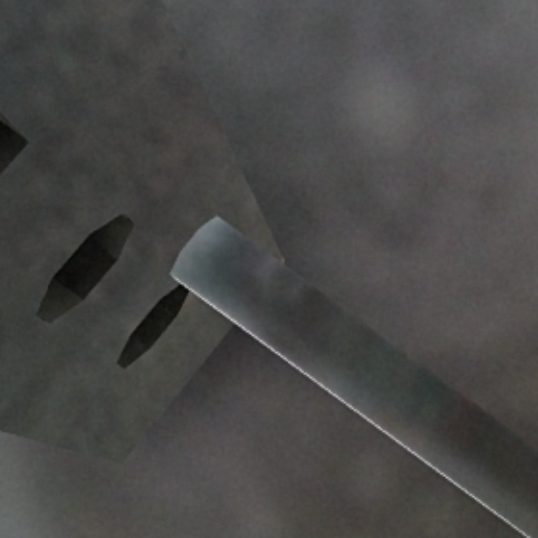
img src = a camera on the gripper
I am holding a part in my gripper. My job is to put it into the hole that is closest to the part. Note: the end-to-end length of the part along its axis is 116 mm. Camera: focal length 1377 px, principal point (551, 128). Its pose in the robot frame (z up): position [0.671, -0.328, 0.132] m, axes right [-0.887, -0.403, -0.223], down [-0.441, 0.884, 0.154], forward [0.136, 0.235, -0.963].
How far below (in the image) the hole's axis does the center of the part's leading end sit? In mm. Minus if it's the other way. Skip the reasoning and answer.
-4.8
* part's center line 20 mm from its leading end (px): (458, 438)
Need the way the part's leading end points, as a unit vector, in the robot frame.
[0.99, -0.15, 0.00]
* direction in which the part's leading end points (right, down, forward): [-0.82, -0.57, 0.10]
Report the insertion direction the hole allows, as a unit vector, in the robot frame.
[0.99, -0.16, 0.00]
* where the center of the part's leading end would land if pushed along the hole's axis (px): (150, 213)
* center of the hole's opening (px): (86, 268)
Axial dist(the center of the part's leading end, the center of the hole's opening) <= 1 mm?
no
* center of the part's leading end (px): (195, 247)
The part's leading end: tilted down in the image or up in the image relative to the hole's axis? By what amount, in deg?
down, 1°
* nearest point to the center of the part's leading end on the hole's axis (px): (134, 304)
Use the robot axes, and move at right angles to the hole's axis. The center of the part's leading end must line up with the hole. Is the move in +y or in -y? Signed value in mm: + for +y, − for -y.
2.8
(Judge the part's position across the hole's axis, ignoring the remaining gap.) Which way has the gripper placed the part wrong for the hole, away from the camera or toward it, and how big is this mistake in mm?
Away from the camera, 2.8 mm.
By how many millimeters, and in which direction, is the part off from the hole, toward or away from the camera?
2.8 mm away from the camera
